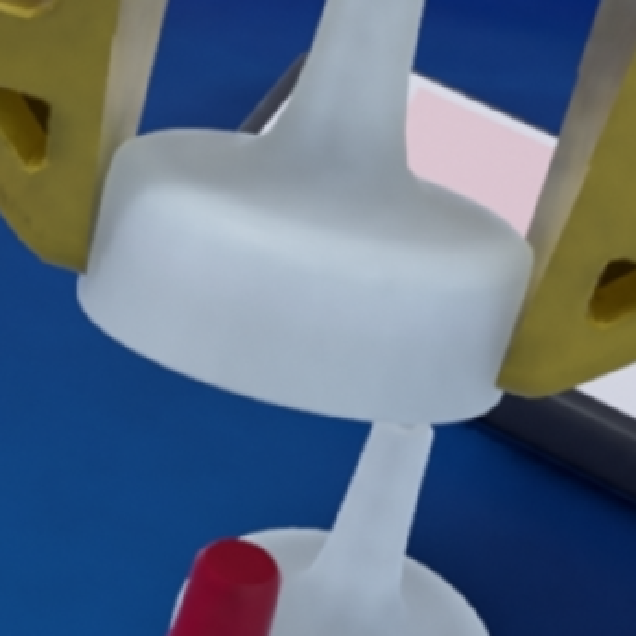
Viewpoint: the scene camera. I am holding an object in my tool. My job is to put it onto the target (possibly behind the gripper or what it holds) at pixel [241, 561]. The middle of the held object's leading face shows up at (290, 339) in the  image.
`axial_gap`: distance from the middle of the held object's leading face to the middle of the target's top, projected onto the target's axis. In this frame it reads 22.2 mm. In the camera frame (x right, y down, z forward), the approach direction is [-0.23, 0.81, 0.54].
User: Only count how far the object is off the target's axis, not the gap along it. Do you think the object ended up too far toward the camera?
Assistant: Yes
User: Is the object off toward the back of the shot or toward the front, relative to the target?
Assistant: Toward the front
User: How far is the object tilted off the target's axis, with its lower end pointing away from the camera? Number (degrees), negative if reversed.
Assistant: -15
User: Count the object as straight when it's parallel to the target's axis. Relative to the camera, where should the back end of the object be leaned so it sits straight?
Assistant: Toward the camera
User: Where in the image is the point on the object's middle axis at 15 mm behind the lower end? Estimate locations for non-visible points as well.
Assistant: (339, 144)
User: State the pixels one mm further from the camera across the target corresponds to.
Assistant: 7.7
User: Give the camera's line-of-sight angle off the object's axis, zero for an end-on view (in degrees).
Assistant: 74
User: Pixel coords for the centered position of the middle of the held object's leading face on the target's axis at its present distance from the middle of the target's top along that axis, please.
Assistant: (305, 331)
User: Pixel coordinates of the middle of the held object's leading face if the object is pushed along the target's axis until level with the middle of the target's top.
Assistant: (226, 570)
